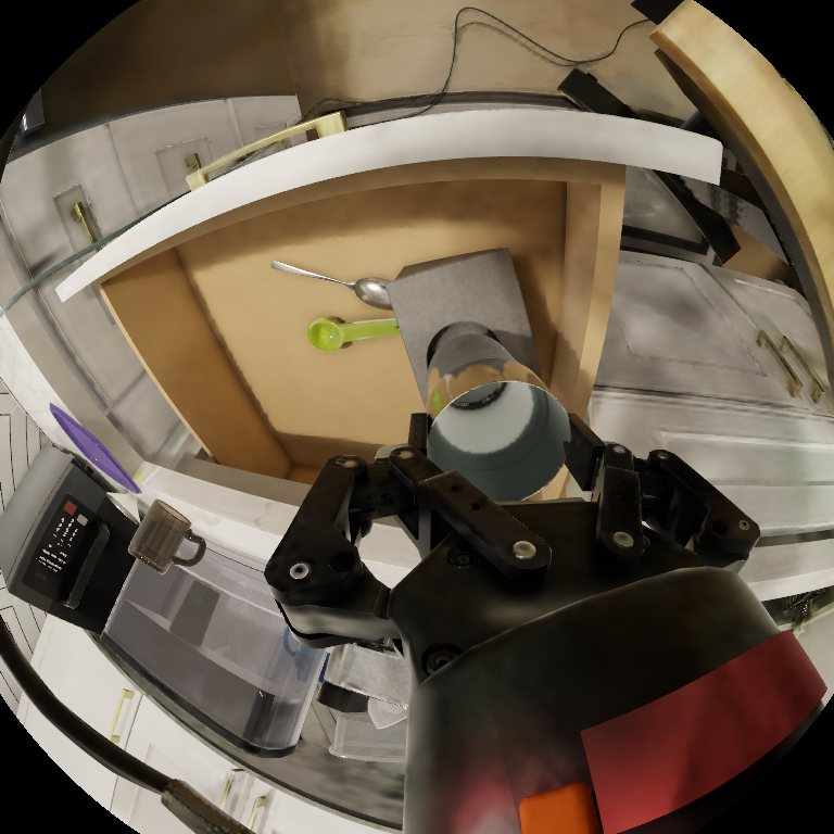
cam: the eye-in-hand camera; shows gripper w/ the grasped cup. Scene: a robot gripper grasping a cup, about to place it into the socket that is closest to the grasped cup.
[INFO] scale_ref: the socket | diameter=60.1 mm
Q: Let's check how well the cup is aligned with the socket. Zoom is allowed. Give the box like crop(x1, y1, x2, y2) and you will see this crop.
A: crop(330, 230, 580, 480)
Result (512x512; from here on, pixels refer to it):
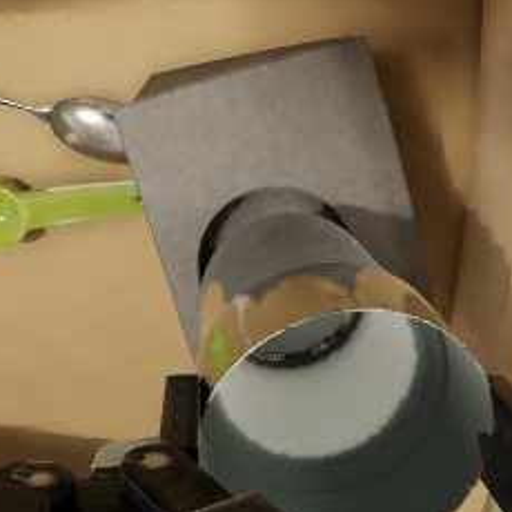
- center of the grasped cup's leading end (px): [285, 290]
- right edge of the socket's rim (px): [358, 270]
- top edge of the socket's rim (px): [280, 186]
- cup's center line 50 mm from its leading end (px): [312, 356]
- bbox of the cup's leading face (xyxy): [209, 217, 360, 359]
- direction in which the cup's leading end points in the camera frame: [-0.01, -0.47, 0.88]
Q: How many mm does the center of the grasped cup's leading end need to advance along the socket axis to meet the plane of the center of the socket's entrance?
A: Hard to tell from nearly end-on: roughly 6 to 33 mm. A side view would settle it.
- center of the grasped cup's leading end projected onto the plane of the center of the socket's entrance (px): [283, 276]
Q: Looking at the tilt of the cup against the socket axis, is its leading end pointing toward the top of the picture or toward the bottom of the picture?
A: up
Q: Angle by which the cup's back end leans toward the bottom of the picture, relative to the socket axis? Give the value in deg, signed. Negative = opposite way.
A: 8
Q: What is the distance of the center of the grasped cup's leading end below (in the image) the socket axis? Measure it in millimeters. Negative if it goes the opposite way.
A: 3.4
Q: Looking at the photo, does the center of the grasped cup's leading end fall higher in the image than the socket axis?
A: no
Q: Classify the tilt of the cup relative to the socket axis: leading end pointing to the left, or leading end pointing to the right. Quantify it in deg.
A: left, 6°
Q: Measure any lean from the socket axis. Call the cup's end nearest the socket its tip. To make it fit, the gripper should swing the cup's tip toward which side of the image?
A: Right
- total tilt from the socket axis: 10°
